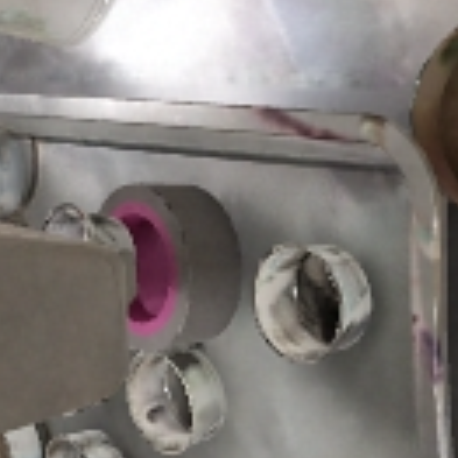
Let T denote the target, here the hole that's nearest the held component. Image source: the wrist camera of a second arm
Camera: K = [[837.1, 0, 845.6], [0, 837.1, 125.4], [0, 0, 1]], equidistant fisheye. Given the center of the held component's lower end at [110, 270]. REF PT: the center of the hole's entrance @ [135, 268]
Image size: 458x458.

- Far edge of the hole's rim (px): [105, 271]
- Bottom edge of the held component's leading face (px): [111, 323]
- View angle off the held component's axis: 55°
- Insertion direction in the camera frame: [0.00, 0.07, 1.00]
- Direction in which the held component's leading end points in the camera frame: [0.09, 0.22, 0.97]
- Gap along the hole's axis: 13.9 mm
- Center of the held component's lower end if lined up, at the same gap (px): [111, 271]
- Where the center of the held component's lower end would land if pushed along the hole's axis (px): [135, 268]
